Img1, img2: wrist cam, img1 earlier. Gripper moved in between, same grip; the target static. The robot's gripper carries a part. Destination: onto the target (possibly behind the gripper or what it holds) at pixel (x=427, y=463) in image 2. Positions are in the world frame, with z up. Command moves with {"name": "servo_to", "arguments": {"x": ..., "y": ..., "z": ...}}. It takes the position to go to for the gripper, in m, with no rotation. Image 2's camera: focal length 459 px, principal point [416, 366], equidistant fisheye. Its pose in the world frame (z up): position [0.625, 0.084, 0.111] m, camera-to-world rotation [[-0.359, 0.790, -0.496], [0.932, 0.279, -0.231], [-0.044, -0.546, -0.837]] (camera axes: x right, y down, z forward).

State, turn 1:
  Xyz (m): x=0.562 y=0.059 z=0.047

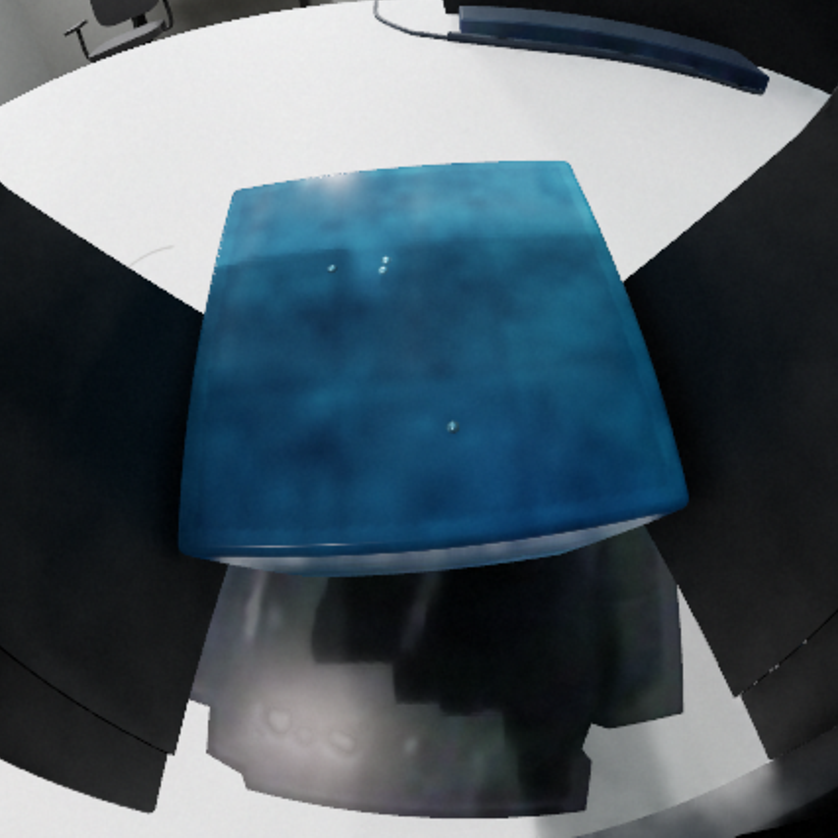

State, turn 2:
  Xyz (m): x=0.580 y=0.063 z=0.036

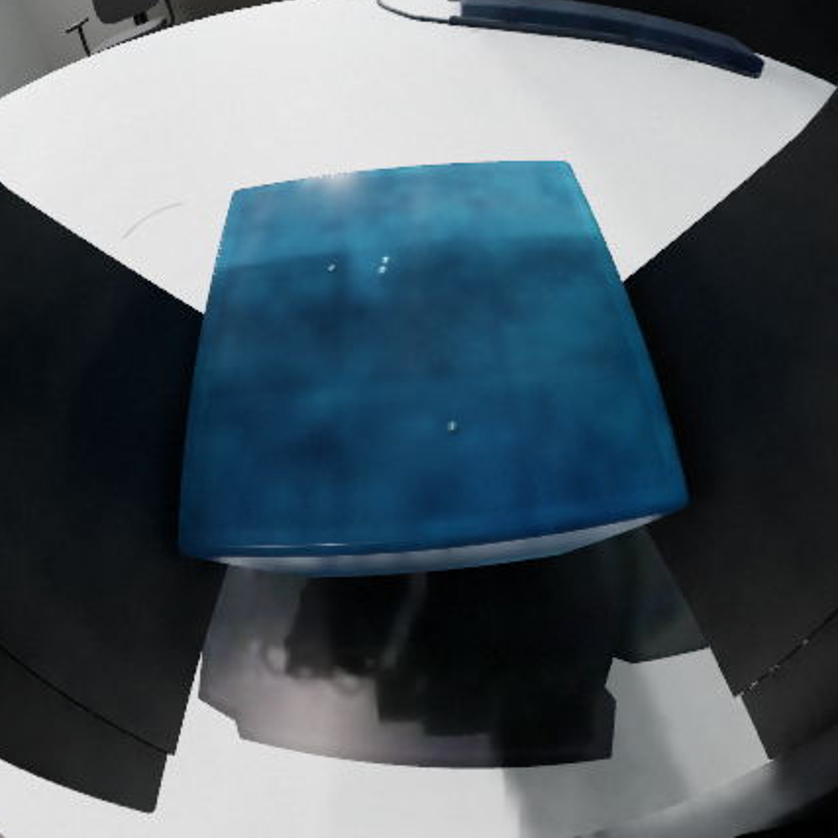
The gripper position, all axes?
x=0.580 y=0.063 z=0.036
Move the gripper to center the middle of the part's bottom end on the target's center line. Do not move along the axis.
{"name": "servo_to", "arguments": {"x": 0.580, "y": 0.064, "z": 0.036}}
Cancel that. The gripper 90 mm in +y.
{"name": "servo_to", "arguments": {"x": 0.580, "y": 0.153, "z": 0.036}}
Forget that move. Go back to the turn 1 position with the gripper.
{"name": "servo_to", "arguments": {"x": 0.562, "y": 0.059, "z": 0.047}}
